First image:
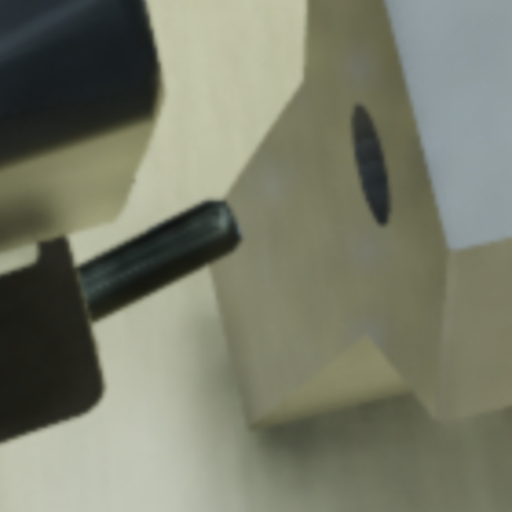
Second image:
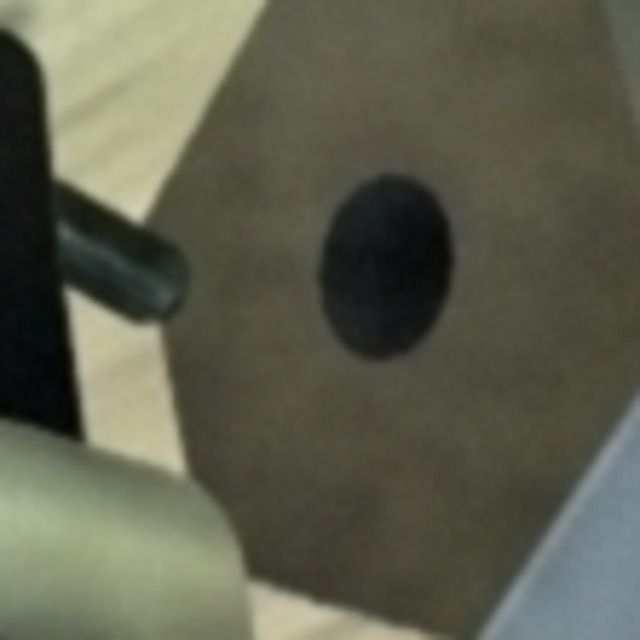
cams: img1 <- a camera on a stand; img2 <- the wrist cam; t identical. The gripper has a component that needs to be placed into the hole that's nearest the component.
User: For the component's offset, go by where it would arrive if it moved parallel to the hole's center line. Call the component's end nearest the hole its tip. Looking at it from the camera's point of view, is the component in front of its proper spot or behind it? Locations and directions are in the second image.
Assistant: behind
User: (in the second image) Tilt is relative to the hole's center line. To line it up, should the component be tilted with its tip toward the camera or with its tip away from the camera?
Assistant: Tilt it 12.2° with its tip away from the camera.
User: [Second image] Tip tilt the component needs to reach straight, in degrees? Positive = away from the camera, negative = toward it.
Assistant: +12.2°
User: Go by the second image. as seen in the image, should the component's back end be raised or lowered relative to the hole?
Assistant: it should be lowered.
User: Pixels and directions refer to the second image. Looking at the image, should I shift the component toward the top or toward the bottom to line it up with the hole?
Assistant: Shift it toward the top of the image.
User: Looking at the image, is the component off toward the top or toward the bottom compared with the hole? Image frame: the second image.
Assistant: It's off toward the bottom of the image.
